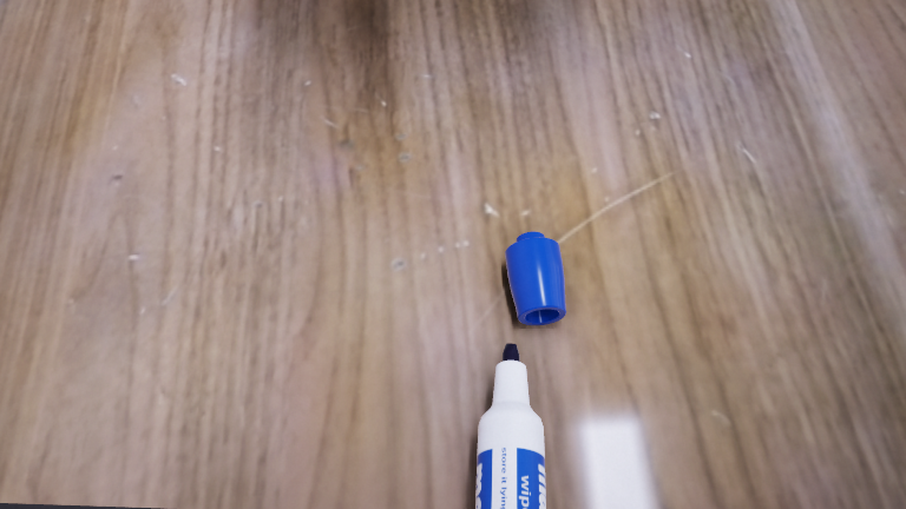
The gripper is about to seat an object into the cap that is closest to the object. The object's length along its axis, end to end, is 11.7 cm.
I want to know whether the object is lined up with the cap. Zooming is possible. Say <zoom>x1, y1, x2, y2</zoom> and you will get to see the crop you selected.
<zoom>410, 240, 610, 440</zoom>
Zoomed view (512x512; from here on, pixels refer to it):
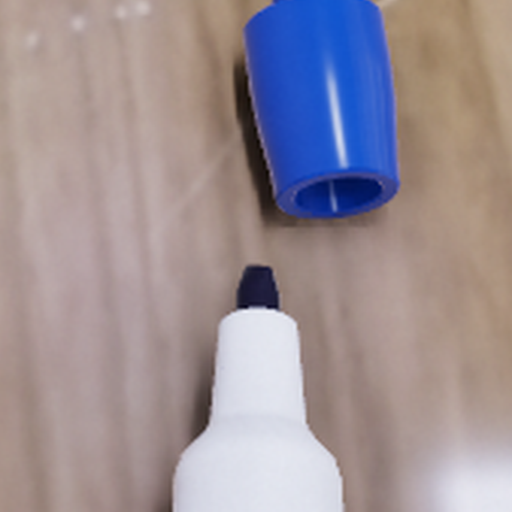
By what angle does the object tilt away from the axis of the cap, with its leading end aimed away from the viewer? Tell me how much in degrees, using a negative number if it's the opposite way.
9
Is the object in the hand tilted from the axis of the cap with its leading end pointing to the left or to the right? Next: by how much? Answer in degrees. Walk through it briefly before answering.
Leading end at [253, 260]
20 mm back along its center line: [252, 420]
If it were straight, that would be at [274, 428]
The difference has a component of 19.8 px to the left
At about 9.03 px/mm, that's 19.8 / 9.03 = 2.2 mm
Its back end leans asin(2.2 / 20) = 6° that way, so its leading end points to the right
=> Right, 6 degrees
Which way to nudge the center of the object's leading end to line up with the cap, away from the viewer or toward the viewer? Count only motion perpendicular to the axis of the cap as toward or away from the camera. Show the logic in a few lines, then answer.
Leading end at [253, 260], cap at [338, 195]
Gap along the axis ≈ 9.4 mm
Pushed straight in, it lands at [244, 186]
Its miss has a component of 21.2 px toward the viewer
Scale that way ≈ 3.18 px/mm
Offset = 21.2 / 3.18 = 6.7 mm
=> Away
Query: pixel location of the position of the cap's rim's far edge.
[339, 212]
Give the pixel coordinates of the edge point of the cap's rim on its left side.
[294, 201]
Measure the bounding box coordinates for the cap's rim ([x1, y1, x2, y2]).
[295, 178, 382, 212]
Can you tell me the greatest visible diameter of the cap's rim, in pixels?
87 px
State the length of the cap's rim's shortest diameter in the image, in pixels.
33 px
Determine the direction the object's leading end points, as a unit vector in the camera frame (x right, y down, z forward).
[0.05, -0.81, 0.59]
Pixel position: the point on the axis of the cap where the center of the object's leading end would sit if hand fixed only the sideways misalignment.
[349, 268]
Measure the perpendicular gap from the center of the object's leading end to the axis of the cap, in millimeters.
12.9 mm
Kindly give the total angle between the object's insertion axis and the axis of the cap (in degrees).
11 degrees
